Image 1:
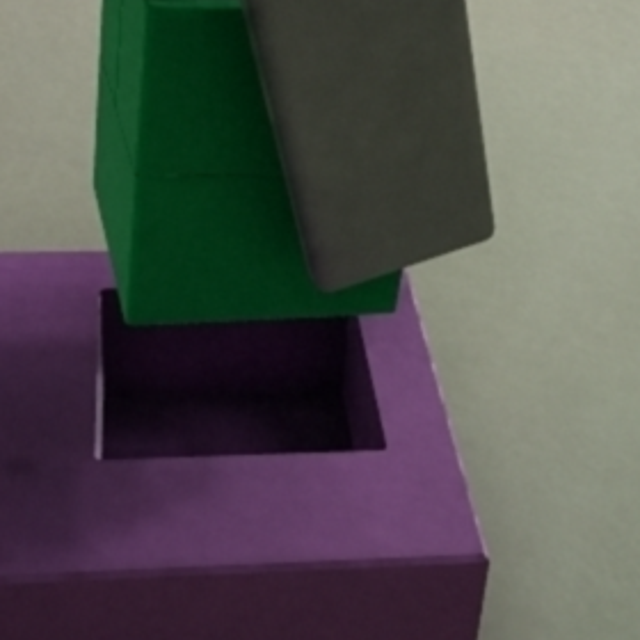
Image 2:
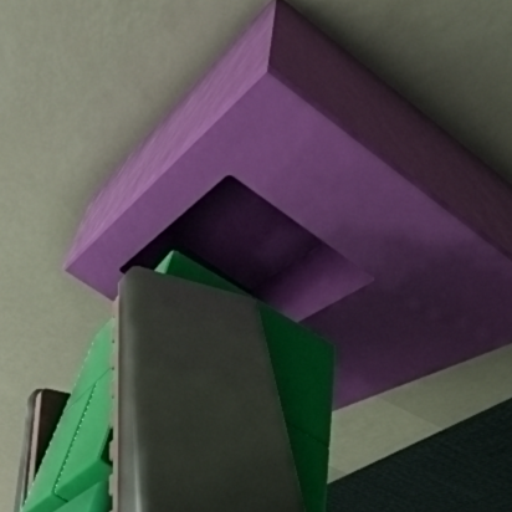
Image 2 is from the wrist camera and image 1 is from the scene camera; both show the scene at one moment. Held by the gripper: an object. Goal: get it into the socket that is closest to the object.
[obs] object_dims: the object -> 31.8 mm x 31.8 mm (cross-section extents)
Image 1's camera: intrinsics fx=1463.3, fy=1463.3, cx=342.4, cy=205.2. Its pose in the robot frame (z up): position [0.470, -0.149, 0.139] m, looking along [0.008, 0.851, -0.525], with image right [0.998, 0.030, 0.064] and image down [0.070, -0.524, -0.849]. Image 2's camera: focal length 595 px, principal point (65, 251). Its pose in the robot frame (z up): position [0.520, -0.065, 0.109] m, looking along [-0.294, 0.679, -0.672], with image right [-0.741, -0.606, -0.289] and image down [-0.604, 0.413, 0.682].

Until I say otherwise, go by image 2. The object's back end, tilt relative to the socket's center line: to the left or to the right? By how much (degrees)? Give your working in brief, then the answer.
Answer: Leading end at (204, 341)
10 mm back along its center line: (192, 385)
If it were straight, that would be at (196, 386)
The difference has a component of 4.0 px to the left
At about 5.99 px/mm, that's 4.0 / 5.99 = 0.7 mm
Its back end leans asin(0.7 / 10) = 4° that way, so its leading end points to the right
Final answer: 4 degrees left

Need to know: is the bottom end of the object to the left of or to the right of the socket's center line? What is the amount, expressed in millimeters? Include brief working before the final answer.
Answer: Leading end at (204, 341), socket at (236, 274)
Gap along the axis ≈ 13.4 mm
Pushed straight in, it lands at (212, 288)
Its miss has a component of 21.6 px to the left
Scale that way ≈ 5.32 px/mm
Offset = 21.6 / 5.32 = 4.1 mm
Final answer: 4.1 mm left

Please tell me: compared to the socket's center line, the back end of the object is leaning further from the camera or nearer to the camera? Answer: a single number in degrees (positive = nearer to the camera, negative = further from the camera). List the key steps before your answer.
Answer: If it were straight, the object would be seen about 52° from end-on
It's seen about 51° from end-on
Its back end leans 52 - 51 = 1° nearer to the camera, so its leading end points further from the camera
Final answer: 1

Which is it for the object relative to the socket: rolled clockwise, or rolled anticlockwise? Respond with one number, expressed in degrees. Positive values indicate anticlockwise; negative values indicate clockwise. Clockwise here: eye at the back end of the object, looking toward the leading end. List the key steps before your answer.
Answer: Across its leading end, its midline runs from (129, 297) to (277, 384)
Matched to the socket, that would run from (135, 291) to (269, 388)
So it's rolled about 8° anticlockwise
Final answer: 8

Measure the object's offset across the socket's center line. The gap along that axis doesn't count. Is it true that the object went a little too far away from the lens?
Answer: Yes

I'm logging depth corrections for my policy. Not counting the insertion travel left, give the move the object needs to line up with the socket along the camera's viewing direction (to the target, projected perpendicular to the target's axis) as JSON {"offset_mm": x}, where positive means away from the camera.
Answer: {"offset_mm": -4.9}

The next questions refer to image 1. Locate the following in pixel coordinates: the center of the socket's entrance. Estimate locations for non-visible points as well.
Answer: (234, 364)

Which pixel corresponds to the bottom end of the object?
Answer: (237, 245)

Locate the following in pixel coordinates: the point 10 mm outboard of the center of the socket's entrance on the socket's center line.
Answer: (236, 298)

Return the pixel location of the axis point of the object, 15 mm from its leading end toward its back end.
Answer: (249, 138)

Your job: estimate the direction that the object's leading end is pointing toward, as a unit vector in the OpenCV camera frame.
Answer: [-0.13, 0.86, 0.50]

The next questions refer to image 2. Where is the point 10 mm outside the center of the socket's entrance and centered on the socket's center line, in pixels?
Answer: (231, 313)

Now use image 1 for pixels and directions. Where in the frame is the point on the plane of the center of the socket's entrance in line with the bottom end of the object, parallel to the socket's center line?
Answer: (234, 333)
